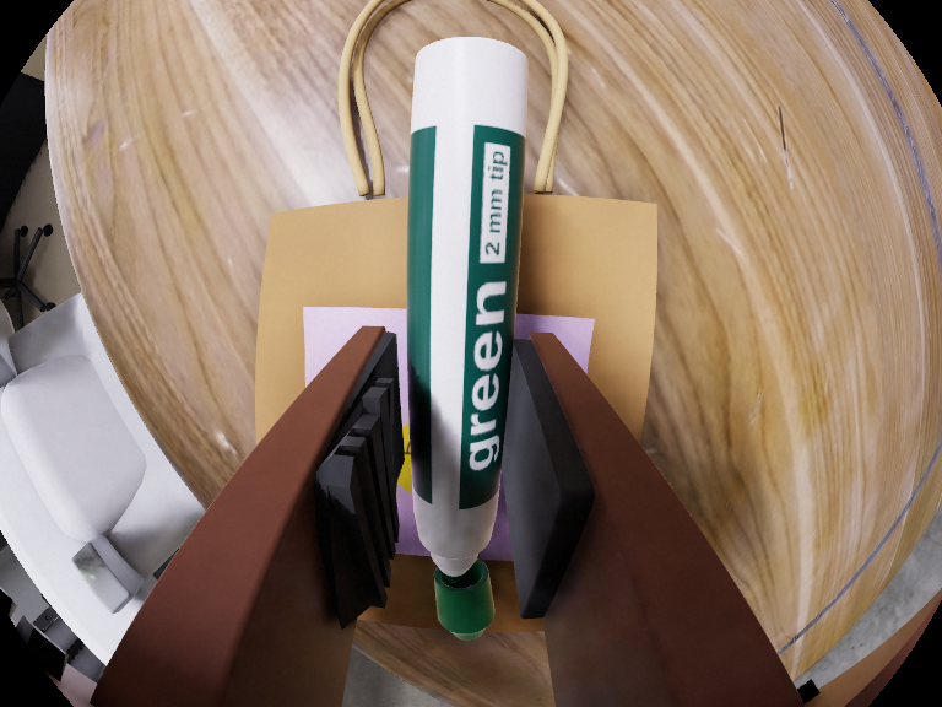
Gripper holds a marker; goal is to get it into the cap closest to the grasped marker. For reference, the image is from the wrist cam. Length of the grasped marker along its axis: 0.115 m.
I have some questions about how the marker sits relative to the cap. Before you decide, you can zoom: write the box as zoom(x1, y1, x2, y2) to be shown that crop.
zoom(370, 470, 570, 670)
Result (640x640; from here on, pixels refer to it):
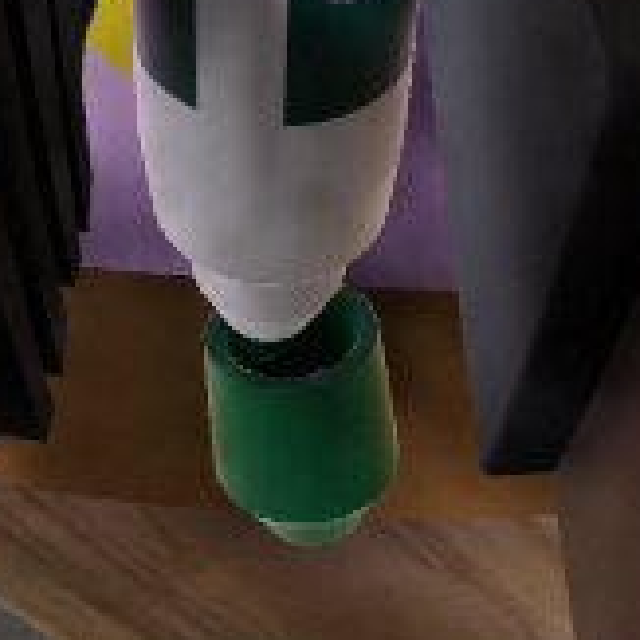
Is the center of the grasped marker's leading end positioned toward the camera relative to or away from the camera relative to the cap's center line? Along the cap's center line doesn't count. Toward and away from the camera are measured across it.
toward
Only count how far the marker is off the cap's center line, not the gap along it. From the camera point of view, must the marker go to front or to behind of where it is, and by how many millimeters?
To behind, 5.9 mm
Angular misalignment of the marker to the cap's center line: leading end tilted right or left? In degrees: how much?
left, 5°
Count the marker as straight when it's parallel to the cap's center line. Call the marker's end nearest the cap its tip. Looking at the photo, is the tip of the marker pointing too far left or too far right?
It's pointing too far left.
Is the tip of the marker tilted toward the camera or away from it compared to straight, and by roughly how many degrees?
Away from the camera, 12°
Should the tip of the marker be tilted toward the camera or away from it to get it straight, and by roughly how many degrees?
Toward the camera, 12°
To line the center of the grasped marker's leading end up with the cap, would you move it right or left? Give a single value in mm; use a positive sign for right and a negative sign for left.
2.3
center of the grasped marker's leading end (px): [266, 353]
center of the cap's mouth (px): [290, 328]
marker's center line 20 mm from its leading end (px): [270, 206]
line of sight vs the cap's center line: 46°
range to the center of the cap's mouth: 11.1 cm
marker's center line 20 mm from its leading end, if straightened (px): [242, 172]
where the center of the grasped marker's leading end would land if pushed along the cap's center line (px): [269, 375]
